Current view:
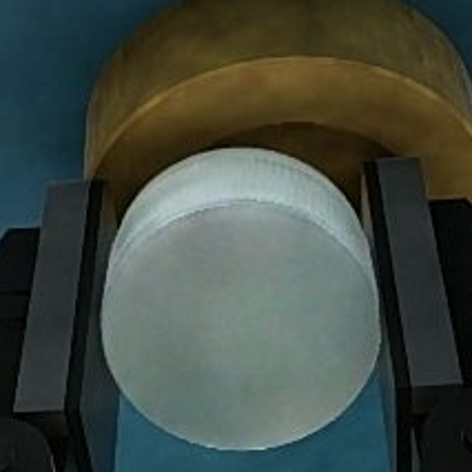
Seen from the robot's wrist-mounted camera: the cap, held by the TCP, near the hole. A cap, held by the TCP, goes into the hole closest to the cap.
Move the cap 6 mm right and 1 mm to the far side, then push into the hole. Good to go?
Not yet. Tilt the cap's rear end 22 degrees to the far side, pivoting on its leading end. Then make that move, and slide it straight in.
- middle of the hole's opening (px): [289, 218]
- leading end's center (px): [240, 264]
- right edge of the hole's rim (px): [419, 209]
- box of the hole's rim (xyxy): [159, 122, 419, 304]
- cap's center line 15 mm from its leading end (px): [240, 325]
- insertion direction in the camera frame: [-0.04, -0.64, 0.76]
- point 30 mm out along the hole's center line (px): [307, 417]
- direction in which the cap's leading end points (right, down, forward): [0.00, -0.32, 0.95]
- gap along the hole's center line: 7 mm
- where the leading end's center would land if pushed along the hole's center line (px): [238, 219]
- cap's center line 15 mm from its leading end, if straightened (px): [246, 363]
